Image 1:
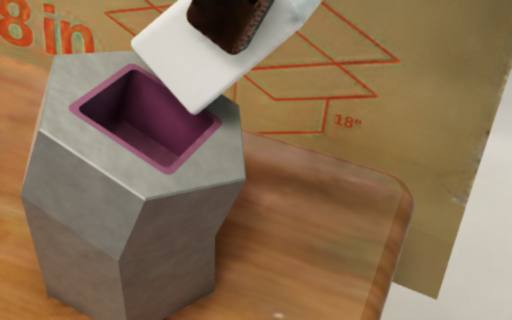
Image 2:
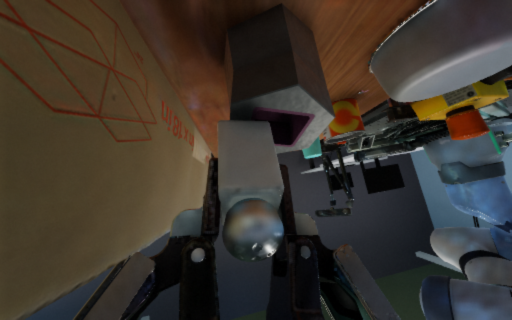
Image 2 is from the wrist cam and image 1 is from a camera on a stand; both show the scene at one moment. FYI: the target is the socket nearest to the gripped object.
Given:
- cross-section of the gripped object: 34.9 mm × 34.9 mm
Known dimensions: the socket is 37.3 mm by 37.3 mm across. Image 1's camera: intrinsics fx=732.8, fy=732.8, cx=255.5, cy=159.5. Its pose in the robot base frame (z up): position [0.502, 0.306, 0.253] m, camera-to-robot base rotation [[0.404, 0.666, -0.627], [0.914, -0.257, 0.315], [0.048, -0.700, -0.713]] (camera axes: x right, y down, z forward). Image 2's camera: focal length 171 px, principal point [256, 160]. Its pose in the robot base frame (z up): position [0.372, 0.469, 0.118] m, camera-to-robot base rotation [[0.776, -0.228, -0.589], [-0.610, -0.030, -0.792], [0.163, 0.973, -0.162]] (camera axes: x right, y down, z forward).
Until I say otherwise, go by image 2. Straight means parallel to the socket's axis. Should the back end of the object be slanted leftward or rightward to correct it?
It should be slanted leftward.
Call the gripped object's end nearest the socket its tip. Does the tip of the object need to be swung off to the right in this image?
Yes.
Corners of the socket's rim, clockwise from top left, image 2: [257, 109], [311, 116], [291, 145], [249, 141]
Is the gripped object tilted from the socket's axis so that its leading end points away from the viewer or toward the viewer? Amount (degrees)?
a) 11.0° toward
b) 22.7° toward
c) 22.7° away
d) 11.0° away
c
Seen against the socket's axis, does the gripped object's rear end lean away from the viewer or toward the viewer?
Toward
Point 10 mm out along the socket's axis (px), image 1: [157, 94]
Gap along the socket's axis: 0.0105 m
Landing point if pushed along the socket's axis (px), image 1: [173, 81]
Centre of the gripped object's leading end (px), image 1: [182, 59]
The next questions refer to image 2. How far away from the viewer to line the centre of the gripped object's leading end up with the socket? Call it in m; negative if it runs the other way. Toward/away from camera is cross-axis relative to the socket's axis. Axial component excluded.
0.0012
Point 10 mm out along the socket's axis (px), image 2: [277, 141]
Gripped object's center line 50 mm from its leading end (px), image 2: [249, 196]
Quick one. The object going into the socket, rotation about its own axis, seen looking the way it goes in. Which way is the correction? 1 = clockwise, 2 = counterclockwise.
1
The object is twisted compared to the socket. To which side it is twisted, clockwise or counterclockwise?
Counterclockwise
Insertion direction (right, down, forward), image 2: [-0.01, -0.89, 0.46]
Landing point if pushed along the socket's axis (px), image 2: [243, 130]
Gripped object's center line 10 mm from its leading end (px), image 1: [198, 46]
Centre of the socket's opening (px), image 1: [149, 115]
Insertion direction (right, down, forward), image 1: [-0.38, 0.69, 0.61]
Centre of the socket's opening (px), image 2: [276, 130]
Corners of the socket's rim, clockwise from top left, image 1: [75, 109], [134, 67], [216, 120], [166, 169]
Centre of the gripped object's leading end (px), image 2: [243, 141]
